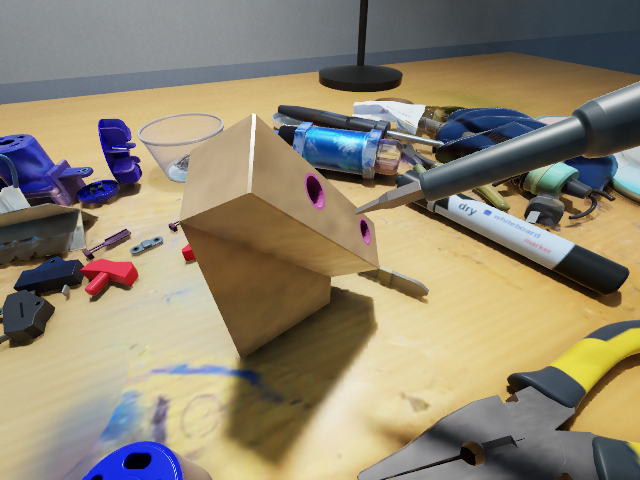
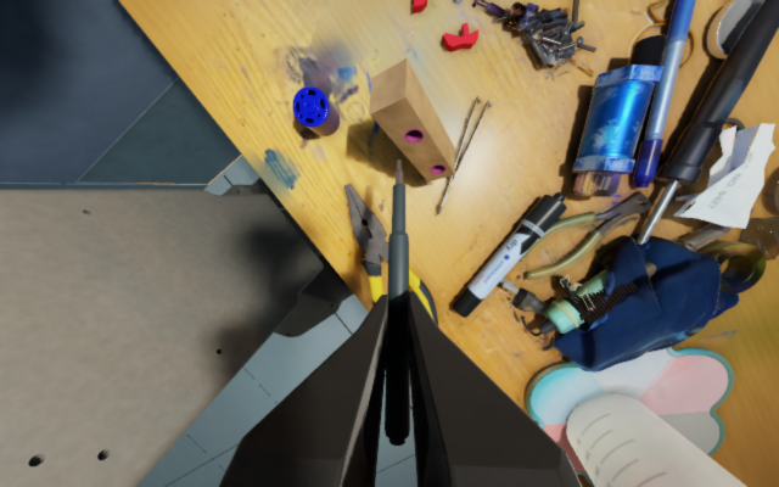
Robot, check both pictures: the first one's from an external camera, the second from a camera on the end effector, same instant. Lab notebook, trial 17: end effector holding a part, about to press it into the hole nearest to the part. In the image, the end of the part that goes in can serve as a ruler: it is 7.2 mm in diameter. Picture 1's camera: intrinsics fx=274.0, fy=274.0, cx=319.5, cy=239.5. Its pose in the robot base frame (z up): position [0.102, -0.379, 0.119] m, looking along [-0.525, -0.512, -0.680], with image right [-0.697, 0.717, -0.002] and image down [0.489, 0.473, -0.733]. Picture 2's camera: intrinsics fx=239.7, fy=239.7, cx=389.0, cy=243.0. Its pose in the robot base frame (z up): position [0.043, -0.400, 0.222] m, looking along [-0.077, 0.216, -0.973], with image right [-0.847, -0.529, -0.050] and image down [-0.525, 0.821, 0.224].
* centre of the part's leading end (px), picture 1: [355, 211]
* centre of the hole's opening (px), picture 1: [315, 191]
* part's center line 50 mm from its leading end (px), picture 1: [610, 124]
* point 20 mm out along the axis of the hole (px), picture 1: [380, 167]
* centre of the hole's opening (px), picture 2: [414, 136]
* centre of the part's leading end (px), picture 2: [399, 159]
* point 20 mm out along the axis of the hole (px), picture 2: [413, 166]
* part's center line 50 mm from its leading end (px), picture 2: [398, 241]
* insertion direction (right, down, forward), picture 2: [0.04, -0.96, 0.27]
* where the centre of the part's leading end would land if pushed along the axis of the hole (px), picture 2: [399, 142]
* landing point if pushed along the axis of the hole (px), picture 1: [318, 222]
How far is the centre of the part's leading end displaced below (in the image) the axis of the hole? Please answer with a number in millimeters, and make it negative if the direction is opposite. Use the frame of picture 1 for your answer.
8.8
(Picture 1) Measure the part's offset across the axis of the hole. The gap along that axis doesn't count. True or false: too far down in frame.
True
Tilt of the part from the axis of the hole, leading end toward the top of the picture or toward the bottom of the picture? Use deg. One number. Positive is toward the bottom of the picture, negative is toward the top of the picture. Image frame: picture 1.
2.4
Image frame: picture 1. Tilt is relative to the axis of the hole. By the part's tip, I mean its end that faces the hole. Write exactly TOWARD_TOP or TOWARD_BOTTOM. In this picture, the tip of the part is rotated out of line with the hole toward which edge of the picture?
TOWARD_BOTTOM
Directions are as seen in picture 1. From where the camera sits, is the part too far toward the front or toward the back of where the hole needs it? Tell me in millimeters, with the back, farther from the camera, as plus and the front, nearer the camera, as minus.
-4.5 mm
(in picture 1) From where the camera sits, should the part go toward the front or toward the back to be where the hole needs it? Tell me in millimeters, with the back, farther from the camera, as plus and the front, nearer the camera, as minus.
+4.5 mm
